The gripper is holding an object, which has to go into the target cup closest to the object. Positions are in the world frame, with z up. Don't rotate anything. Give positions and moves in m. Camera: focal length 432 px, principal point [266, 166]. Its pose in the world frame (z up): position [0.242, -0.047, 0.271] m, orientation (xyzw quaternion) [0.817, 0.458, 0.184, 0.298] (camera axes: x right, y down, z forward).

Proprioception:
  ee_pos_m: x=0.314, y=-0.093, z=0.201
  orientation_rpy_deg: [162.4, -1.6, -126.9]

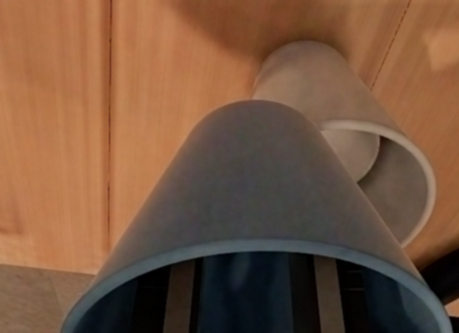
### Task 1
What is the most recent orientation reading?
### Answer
[162.4, -1.6, -126.9]
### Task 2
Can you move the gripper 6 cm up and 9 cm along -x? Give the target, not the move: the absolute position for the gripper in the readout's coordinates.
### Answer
x=0.224, y=-0.093, z=0.261
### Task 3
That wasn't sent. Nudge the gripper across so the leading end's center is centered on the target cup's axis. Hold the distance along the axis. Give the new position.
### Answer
x=0.359, y=-0.085, z=0.201
